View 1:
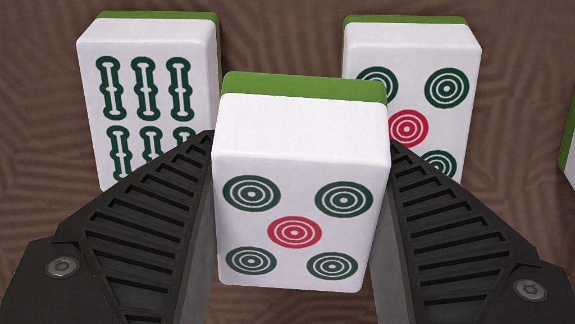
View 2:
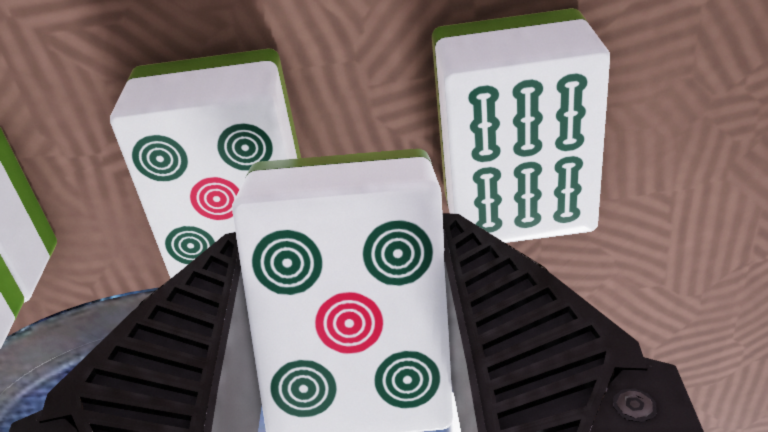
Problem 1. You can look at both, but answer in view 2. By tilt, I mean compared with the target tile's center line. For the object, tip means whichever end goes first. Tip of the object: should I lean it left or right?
Left.
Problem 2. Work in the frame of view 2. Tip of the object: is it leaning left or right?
Right.
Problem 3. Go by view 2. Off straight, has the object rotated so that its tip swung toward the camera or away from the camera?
Away from the camera
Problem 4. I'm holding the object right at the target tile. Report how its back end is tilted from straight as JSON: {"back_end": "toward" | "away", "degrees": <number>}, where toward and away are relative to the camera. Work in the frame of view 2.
{"back_end": "toward", "degrees": 17}
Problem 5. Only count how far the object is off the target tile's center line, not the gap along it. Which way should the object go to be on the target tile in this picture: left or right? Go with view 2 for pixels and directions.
left
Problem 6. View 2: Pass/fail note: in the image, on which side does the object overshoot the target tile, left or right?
Right
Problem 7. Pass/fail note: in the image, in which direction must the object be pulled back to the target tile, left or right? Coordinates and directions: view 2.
Left
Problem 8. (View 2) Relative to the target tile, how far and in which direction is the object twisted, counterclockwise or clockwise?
It's twisted 3° clockwise.
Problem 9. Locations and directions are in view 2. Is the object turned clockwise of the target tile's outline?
Yes.
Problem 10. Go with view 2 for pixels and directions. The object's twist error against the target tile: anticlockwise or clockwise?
The twist error is clockwise.
